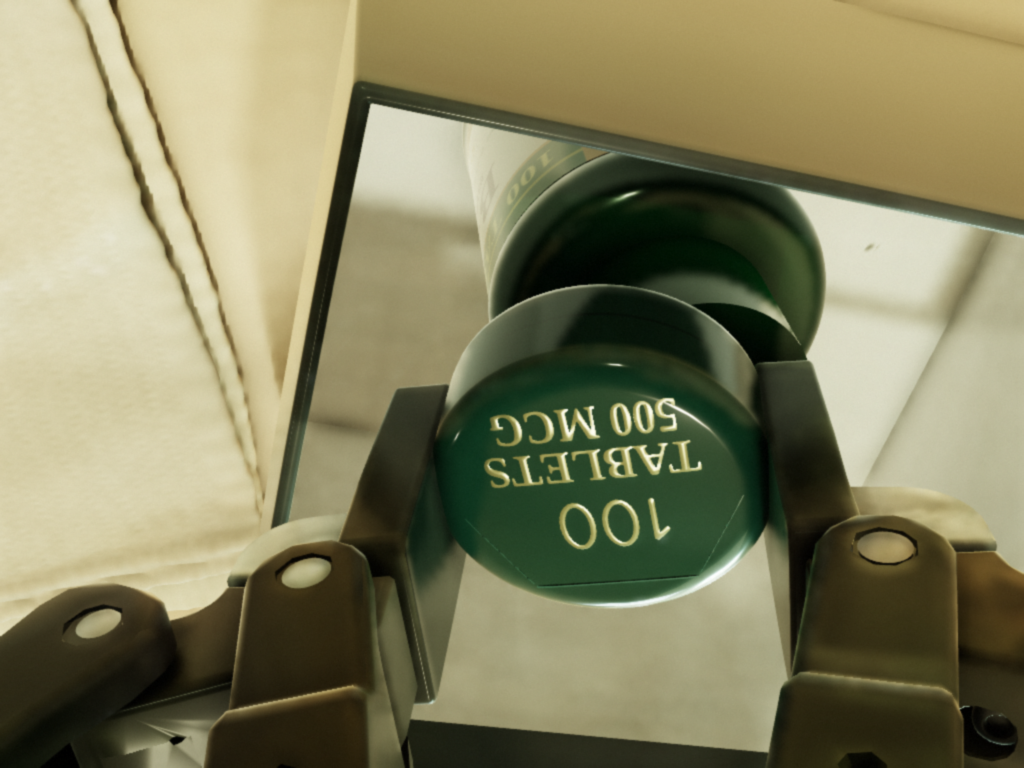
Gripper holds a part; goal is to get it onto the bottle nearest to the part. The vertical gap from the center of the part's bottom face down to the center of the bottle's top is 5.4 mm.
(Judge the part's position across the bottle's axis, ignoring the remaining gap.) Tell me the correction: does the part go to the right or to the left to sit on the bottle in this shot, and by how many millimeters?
To the right, 11.4 millimeters
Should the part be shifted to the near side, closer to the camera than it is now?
No
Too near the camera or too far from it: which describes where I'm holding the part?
Too near the camera.
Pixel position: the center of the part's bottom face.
[604, 414]
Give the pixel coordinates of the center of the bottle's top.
[695, 404]
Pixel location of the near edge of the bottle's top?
[666, 309]
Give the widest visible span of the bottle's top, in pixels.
237 px
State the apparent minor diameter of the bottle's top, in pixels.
185 px
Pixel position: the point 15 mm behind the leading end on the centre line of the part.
[599, 496]
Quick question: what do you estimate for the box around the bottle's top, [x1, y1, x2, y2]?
[579, 302, 812, 496]
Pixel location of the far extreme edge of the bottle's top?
[721, 489]
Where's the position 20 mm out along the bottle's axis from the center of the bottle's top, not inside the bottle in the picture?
[734, 502]
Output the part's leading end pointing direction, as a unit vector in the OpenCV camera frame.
[0.10, -0.60, 0.79]
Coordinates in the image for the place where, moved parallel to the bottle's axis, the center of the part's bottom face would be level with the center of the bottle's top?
[598, 390]
